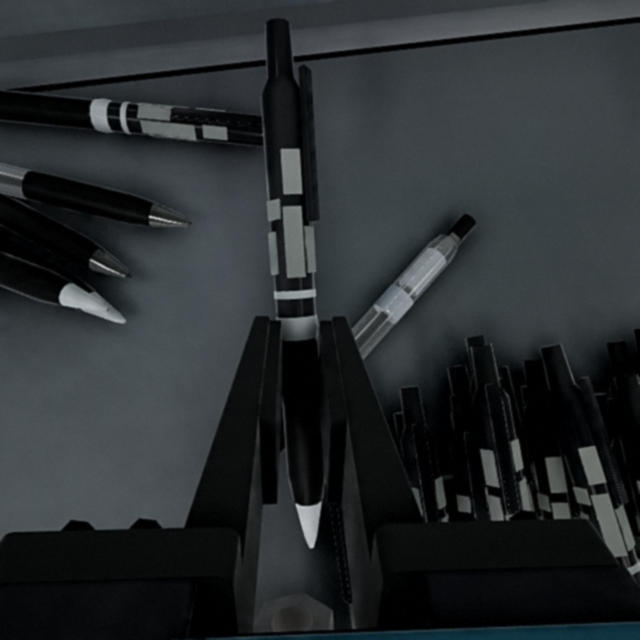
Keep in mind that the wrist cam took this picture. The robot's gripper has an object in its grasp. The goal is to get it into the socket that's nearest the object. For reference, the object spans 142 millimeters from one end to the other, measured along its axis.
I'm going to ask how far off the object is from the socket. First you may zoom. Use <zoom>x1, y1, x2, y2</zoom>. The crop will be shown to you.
<zoom>190, 360, 470, 640</zoom>
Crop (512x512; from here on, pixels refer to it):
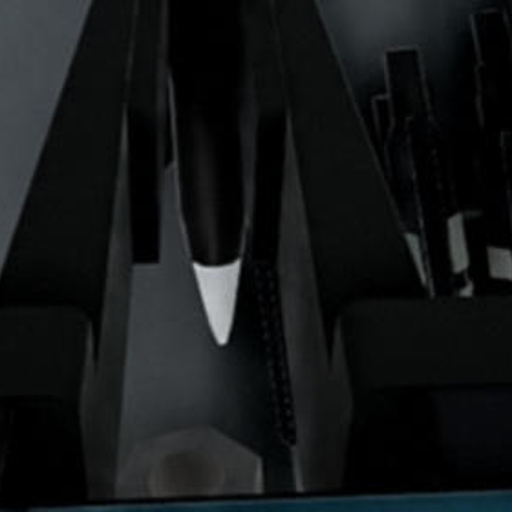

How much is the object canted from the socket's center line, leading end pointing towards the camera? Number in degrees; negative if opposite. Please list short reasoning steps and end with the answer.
Leading end at (222,341)
50 mm back along its center line: (202,36)
If it were straight, that would be at (205,35)
The difference has a component of 0.6 px towards the camera
At about 1.62 px/mm, that's 0.6 / 1.62 = 0.4 mm
Its back end leans asin(0.4 / 50) = 0° that way
=> 0

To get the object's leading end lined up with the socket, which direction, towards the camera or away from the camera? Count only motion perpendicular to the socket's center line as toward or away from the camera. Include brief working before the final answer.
Leading end at (222,341), socket at (186,478)
Gap along the axis ≈ 17.2 mm
Pushed straight in, it lands at (227,440)
Its miss has a component of 33.5 px away from the camera
Scale that way ≈ 4.81 px/mm
Offset = 33.5 / 4.81 = 7.0 mm
=> Towards

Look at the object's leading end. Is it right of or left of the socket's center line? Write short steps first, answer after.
Leading end at (222,341), socket at (186,478)
Gap along the axis ≈ 17.2 mm
Pushed straight in, it lands at (227,440)
Its miss has a component of 43.0 px right
Scale that way ≈ 6.38 px/mm
Offset = 43.0 / 6.38 = 6.7 mm
=> Right
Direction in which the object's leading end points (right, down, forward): [0.06, 0.99, 0.12]
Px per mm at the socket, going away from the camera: 5.1
